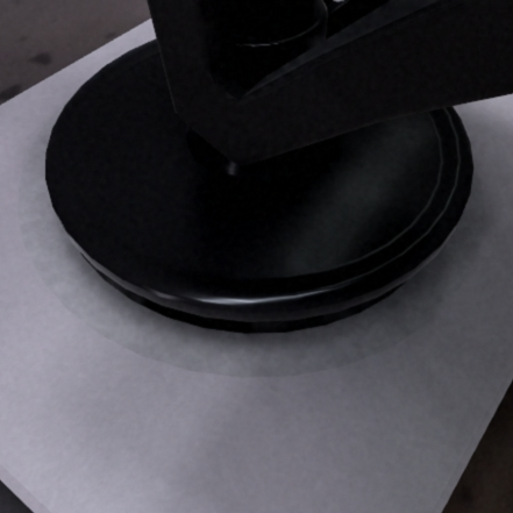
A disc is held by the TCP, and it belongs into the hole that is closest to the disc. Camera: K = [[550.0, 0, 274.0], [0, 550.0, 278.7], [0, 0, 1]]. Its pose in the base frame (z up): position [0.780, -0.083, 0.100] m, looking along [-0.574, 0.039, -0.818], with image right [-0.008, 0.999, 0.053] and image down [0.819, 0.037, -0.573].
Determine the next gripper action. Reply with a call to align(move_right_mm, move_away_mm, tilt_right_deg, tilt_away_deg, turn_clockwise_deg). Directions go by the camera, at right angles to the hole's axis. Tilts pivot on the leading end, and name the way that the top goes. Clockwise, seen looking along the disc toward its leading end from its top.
align(-0.8, 4.0, 2, 0, 0)
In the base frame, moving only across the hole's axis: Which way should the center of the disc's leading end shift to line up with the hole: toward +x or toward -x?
-x
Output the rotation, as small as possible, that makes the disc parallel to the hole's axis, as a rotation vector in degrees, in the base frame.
[-2, 0, 0]
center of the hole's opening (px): [256, 168]
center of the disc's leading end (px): [261, 148]
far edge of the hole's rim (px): [261, 57]
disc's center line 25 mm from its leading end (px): [260, 18]
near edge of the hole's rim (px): [249, 333]
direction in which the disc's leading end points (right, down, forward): [-0.02, 0.58, 0.81]
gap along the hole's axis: 9 mm
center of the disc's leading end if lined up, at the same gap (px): [257, 133]
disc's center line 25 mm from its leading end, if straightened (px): [266, 19]
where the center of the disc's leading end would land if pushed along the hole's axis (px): [259, 182]
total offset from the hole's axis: 4 mm
